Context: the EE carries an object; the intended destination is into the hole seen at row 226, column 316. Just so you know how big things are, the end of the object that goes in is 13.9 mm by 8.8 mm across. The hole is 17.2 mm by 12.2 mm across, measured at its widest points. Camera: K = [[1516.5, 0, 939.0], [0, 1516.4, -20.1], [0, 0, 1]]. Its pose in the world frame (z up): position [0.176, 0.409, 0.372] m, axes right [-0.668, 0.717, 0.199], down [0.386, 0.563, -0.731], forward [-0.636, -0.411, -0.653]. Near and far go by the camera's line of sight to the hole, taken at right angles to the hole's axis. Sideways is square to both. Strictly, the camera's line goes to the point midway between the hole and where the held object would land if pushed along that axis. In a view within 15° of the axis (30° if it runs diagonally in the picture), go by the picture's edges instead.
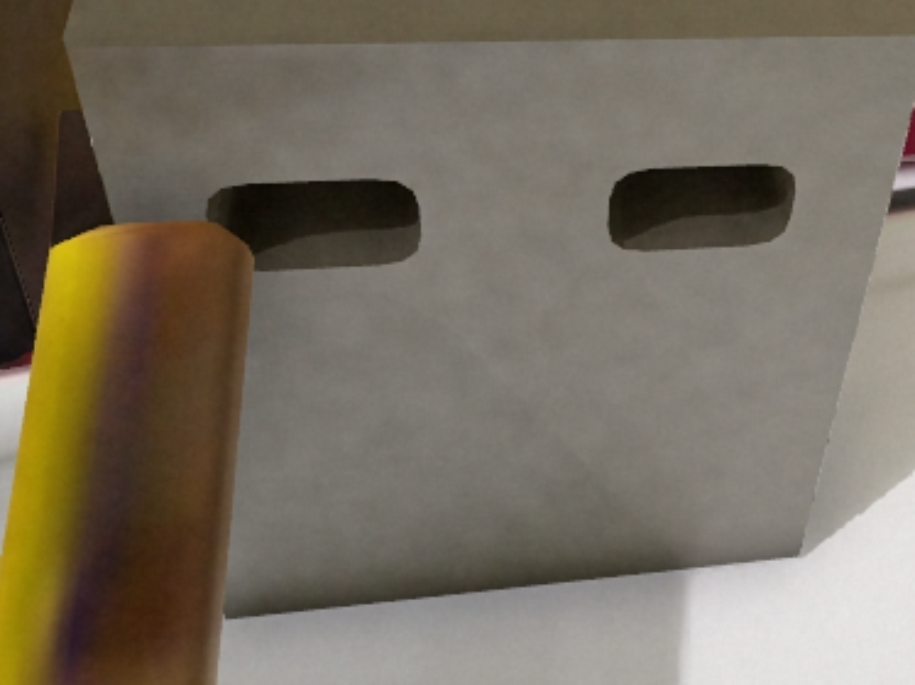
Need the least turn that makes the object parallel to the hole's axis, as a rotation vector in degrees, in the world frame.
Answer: [13, -9, 0]
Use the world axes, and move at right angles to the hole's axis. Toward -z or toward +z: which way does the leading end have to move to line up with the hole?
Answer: -z
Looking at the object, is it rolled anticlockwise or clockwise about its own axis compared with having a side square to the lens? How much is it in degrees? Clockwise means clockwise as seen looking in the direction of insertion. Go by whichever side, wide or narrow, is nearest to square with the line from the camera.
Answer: anticlockwise, 15°
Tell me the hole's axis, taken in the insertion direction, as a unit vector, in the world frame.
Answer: [-0.57, -0.82, 0.00]
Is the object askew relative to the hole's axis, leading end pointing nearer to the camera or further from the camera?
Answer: nearer
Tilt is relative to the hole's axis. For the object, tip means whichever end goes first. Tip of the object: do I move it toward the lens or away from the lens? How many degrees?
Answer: Away from the lens, 16°
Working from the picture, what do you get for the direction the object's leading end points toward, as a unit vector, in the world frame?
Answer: [-0.55, -0.78, 0.28]
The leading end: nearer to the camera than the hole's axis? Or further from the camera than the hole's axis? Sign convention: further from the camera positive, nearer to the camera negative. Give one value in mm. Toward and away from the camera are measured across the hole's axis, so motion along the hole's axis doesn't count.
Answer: -6
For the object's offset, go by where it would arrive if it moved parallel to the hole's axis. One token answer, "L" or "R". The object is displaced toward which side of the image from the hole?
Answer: L
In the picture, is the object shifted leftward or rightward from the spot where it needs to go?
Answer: It's shifted leftward.
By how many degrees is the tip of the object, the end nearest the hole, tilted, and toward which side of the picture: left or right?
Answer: 3° to the left
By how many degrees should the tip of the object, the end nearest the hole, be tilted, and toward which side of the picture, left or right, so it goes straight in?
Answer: 3° to the right
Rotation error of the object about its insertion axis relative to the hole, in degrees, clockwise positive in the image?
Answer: -3
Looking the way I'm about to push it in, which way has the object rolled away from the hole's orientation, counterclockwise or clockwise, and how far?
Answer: Counterclockwise, 3°.
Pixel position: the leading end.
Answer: [158, 233]
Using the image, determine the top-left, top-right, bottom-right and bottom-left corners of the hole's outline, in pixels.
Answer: [199, 185], [417, 177], [423, 263], [218, 273]
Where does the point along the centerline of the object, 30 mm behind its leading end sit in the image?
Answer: [108, 643]
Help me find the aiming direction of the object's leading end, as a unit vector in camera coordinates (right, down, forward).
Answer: [-0.14, -0.86, 0.49]
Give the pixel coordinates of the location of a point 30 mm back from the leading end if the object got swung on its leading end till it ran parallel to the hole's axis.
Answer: [85, 603]
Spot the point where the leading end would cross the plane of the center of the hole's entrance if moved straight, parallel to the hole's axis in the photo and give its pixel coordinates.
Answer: [171, 168]
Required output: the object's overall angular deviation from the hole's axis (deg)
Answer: 16°
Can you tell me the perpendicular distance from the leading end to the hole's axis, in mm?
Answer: 13 mm
